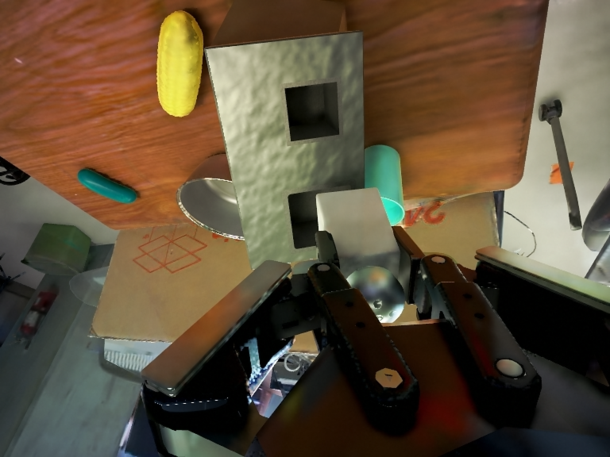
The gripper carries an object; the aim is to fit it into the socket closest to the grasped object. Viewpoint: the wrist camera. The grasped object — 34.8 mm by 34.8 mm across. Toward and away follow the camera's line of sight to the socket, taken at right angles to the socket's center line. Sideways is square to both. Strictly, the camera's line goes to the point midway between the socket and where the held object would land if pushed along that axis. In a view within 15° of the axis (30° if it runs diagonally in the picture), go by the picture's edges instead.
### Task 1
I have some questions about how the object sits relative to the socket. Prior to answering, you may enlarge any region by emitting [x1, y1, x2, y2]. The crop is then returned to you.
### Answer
[250, 140, 480, 370]
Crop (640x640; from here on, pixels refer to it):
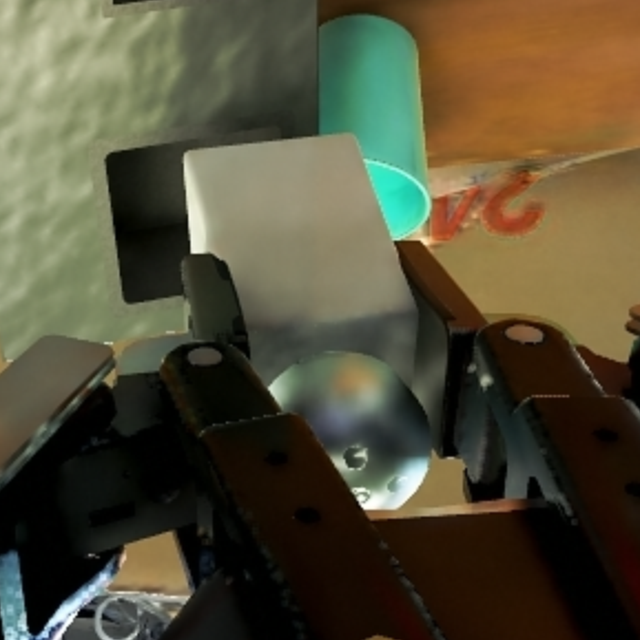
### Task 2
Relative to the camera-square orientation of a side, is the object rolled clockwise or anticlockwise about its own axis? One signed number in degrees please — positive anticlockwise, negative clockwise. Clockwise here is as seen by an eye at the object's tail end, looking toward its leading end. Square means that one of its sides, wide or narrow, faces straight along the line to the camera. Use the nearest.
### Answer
-13
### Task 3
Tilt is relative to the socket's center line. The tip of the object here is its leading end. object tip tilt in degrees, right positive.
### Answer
8
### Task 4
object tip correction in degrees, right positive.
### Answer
-8
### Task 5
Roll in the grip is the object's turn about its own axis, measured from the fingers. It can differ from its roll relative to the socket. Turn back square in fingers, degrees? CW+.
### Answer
+3°
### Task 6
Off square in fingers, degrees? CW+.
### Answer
-3°
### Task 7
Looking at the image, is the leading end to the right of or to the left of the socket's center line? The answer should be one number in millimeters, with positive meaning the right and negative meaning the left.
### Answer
13.9
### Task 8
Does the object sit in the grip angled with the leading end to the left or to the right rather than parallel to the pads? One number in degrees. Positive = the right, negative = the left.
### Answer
0
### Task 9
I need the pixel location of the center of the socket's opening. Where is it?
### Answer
(199, 218)
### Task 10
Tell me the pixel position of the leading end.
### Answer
(271, 213)
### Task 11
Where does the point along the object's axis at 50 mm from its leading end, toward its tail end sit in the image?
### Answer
(318, 366)
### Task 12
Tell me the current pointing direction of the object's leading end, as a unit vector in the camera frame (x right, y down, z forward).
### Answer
[-0.05, -0.53, 0.84]
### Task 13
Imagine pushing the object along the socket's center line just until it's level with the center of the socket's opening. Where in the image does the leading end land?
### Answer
(254, 188)
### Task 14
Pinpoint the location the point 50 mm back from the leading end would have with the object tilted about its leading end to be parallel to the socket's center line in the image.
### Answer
(355, 348)
